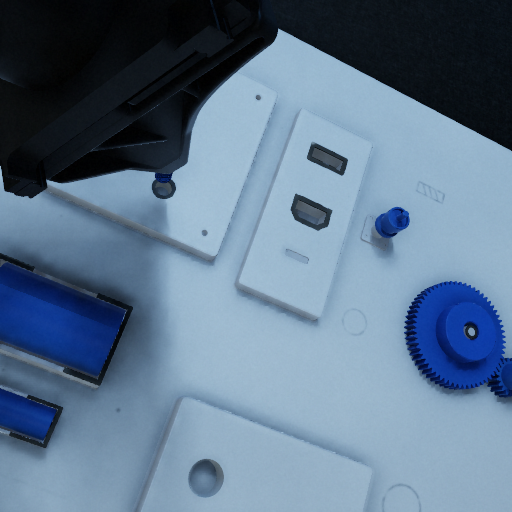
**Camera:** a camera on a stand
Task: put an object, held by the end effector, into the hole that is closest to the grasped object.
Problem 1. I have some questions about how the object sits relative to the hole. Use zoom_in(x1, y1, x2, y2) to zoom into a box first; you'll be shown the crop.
zoom_in(120, 150, 220, 250)
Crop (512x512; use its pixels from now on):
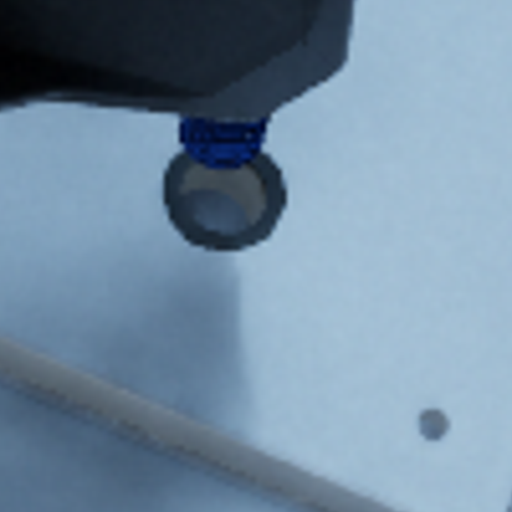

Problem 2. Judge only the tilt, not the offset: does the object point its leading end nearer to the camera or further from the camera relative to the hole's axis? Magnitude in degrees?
Can't tell exactly from this view: somewhere between 18° nearer and 20° further. I'd look again from closer, or from another side.

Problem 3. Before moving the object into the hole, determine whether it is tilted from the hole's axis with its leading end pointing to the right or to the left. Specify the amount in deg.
Hard to tell from this view: somewhere between 14° left and 24° right. I'd look again from closer, or from another side.

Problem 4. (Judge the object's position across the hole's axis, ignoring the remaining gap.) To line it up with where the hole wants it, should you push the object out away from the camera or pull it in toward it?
Push out

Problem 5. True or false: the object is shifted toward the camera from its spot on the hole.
True

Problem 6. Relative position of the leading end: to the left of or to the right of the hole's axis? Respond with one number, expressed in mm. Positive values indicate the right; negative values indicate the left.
-2.6

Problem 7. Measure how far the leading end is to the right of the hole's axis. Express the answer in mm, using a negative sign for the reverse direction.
-2.6

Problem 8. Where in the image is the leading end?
(221, 133)

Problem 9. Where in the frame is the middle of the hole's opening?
(224, 192)

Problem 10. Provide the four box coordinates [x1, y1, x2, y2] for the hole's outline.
[181, 152, 266, 233]

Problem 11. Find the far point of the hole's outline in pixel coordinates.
(240, 157)

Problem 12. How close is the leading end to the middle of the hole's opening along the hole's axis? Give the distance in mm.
18.5 mm

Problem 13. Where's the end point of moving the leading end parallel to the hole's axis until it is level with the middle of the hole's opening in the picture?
(190, 202)
